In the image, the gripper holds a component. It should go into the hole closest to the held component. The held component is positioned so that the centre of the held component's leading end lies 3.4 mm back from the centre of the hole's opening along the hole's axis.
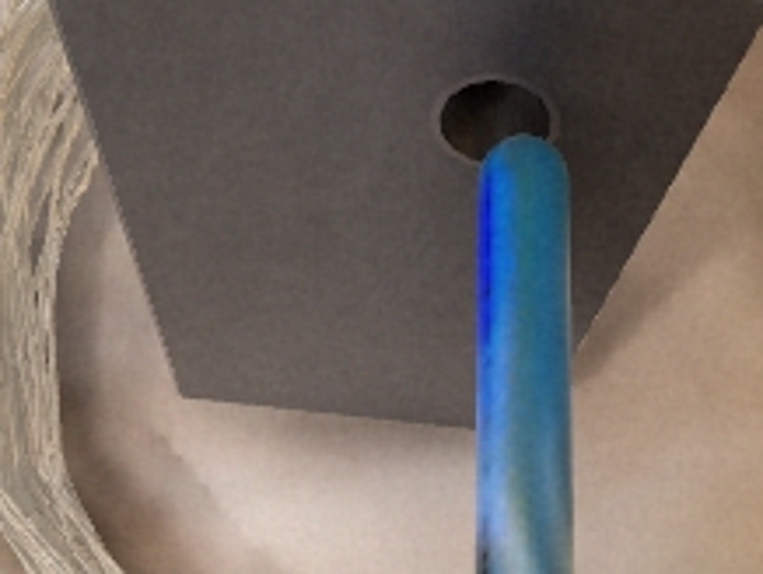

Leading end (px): (523,159)

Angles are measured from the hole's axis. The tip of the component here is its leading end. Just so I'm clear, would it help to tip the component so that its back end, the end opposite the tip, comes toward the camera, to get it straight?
No

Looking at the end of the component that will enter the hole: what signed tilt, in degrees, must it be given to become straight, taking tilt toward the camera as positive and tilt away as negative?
8°

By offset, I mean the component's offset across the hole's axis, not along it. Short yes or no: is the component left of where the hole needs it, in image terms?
No
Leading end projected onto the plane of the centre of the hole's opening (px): (524,127)
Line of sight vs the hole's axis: 51 degrees
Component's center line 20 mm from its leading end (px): (522,333)
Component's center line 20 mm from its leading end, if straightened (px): (520,351)
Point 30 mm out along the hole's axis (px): (490,414)
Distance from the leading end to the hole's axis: 3 mm
